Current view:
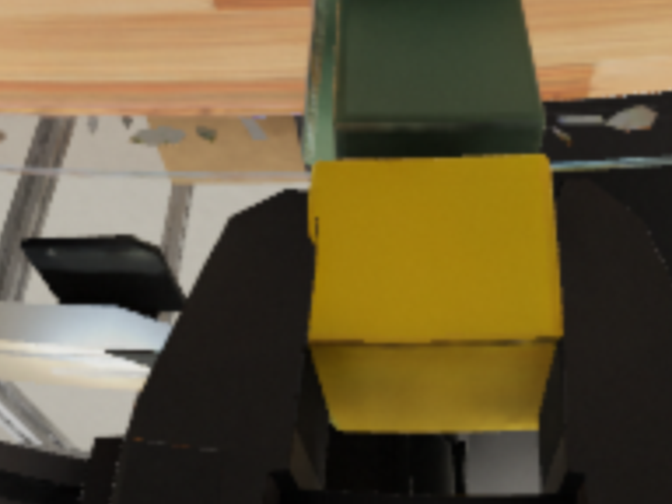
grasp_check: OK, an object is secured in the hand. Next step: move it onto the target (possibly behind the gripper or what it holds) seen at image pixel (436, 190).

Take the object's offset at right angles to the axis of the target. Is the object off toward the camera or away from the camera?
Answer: toward the camera
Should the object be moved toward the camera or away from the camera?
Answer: away from the camera
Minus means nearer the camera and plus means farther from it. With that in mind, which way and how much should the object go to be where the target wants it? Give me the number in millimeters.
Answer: +2 mm
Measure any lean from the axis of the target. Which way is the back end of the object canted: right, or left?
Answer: It's canted left.
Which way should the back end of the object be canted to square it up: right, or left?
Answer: It should be canted right.
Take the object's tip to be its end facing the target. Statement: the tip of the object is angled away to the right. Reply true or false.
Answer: true
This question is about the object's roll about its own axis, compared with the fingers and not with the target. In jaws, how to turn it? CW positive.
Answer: +4°
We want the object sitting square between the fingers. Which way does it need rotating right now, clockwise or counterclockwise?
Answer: It needs rotating clockwise, by 4°.
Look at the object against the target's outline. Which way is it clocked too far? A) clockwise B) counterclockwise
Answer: B
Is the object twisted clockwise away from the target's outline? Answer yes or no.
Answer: No
